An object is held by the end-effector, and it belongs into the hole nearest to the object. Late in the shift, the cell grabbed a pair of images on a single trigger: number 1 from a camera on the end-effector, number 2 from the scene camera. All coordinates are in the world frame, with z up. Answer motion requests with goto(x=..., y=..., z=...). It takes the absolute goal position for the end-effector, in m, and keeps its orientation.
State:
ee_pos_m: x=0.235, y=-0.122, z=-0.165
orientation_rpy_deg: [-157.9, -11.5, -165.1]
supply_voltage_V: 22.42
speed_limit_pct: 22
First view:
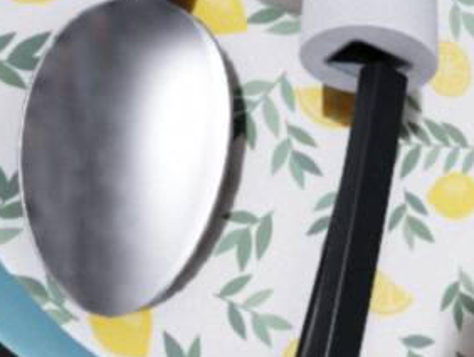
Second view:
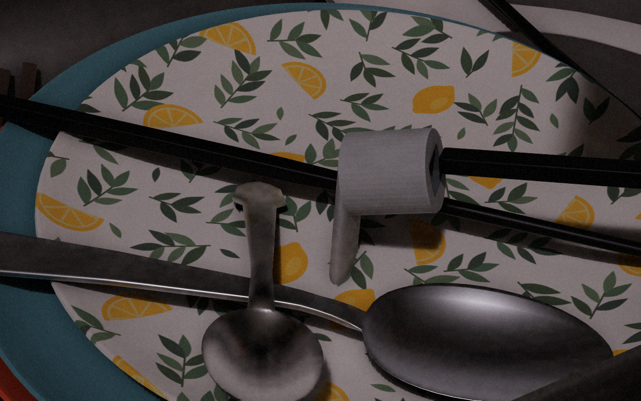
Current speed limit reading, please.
22%
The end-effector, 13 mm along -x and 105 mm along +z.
goto(x=0.222, y=-0.122, z=-0.060)
